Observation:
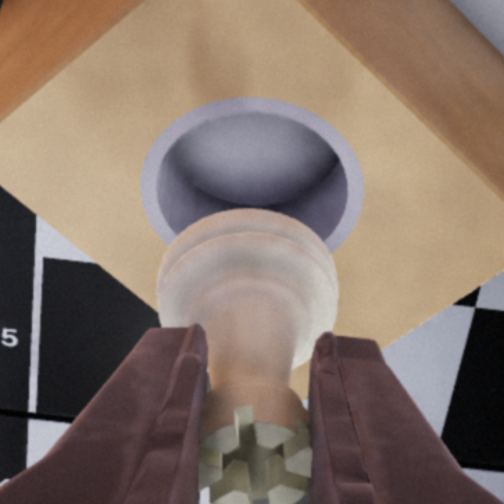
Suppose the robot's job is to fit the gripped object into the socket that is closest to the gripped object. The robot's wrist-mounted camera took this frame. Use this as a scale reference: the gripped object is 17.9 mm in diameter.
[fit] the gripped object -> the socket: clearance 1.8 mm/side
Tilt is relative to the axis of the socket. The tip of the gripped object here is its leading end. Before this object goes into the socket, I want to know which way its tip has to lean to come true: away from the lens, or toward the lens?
Toward the lens

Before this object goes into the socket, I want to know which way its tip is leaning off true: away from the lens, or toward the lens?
Away from the lens

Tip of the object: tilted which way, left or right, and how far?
3° to the left

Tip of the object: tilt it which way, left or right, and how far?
3° to the right

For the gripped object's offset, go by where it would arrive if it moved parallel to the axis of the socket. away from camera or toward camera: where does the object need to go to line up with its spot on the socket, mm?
away from camera, 4.7 mm
